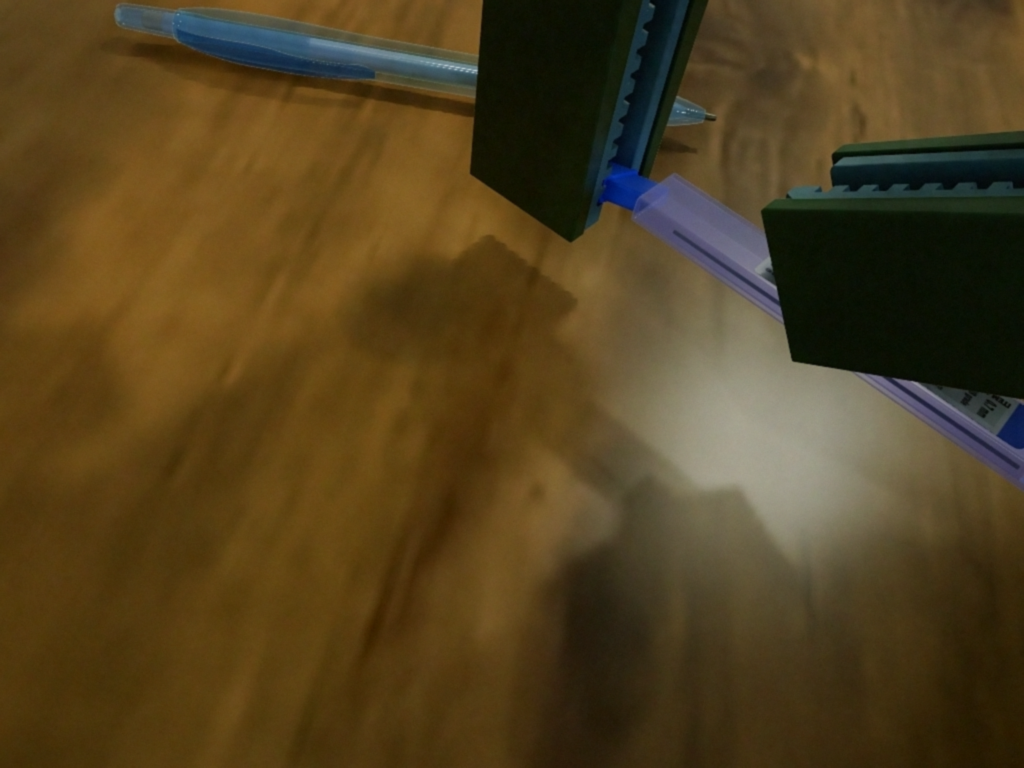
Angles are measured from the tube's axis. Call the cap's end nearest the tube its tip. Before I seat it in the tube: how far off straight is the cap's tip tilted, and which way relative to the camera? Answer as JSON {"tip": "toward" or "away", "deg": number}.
{"tip": "toward", "deg": 8}
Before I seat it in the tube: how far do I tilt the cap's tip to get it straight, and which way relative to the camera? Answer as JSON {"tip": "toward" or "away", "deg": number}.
{"tip": "away", "deg": 8}
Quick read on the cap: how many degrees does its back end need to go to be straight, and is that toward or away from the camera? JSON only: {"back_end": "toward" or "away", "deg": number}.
{"back_end": "toward", "deg": 8}
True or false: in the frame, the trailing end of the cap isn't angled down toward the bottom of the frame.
False
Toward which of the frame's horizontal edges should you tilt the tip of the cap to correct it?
Toward the bottom edge
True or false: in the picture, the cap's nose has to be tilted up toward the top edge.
False
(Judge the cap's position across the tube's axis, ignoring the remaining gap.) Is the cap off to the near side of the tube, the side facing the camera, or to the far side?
far
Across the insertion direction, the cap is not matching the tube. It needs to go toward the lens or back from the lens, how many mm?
Toward the lens, 4.2 mm.
